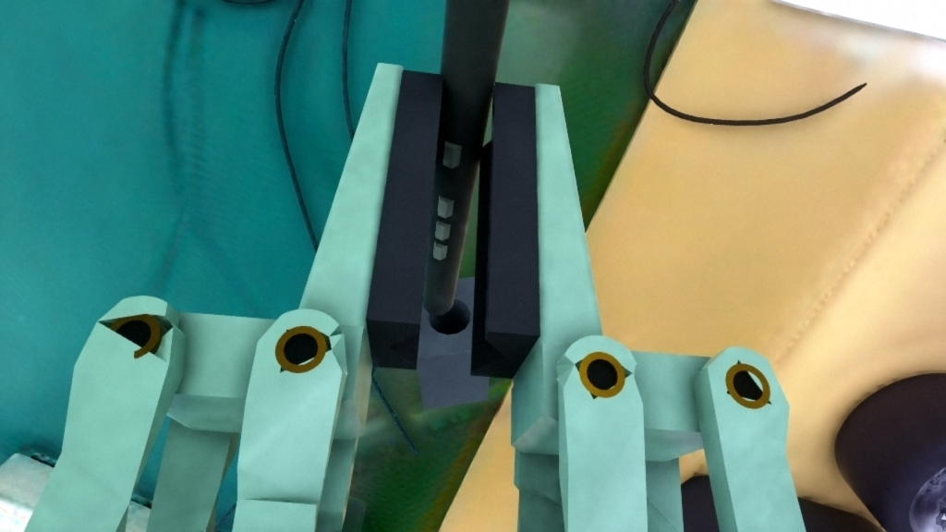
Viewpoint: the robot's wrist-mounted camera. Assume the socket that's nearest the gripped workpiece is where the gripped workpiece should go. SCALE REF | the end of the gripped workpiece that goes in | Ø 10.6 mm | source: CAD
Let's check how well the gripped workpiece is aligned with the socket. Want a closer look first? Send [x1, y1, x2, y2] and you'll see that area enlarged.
[330, 200, 530, 400]
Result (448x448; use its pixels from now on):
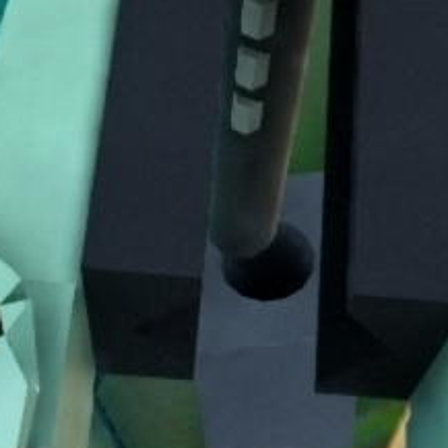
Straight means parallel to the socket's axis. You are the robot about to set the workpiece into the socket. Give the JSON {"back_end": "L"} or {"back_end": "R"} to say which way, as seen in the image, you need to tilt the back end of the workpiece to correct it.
{"back_end": "L"}
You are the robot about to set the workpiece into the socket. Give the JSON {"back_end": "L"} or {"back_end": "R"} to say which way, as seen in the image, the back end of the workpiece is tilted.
{"back_end": "R"}
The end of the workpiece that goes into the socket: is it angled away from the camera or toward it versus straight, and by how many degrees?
Away from the camera, 6°
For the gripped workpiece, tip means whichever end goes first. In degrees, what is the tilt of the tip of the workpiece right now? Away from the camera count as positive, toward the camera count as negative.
+6°
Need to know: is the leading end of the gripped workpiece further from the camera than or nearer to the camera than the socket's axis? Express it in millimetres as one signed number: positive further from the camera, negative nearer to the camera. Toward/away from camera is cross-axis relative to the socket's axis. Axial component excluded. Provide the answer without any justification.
-4
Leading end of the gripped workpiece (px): x=240, y=230
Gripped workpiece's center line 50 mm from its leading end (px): x=267, y=26
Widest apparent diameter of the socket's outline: 96 px
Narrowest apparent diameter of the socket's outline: 80 px
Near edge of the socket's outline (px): x=269, y=301
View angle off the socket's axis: 32°
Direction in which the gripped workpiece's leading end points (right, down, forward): [-0.12, 0.52, 0.84]
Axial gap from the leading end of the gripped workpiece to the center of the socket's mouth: 14 mm
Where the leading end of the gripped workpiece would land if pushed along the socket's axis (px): x=243, y=280
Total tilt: 8°
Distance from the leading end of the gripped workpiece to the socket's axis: 5 mm
